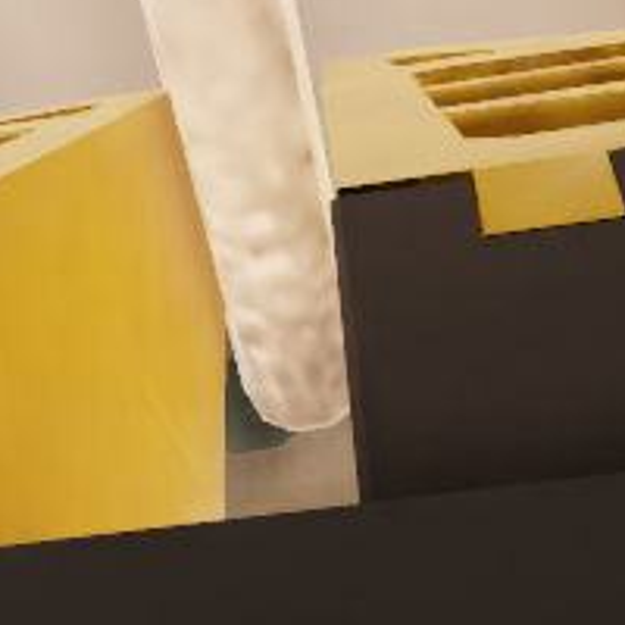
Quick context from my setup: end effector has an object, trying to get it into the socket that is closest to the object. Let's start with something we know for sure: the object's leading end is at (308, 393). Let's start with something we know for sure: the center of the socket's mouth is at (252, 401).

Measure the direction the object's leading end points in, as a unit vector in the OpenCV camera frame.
[0.20, 0.73, 0.65]
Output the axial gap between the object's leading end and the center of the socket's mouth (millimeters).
2.5 mm
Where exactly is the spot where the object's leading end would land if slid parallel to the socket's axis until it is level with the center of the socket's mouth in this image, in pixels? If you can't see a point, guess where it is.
(315, 421)
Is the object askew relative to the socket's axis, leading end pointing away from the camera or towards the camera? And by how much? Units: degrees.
away, 7°
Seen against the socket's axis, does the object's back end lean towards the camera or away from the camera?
towards
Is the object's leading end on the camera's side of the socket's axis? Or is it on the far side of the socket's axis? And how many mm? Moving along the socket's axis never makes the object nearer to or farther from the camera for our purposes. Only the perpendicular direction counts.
camera's side, 3.2 mm
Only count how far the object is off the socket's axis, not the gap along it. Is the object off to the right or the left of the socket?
It's off to the right.
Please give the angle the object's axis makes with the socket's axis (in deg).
7°
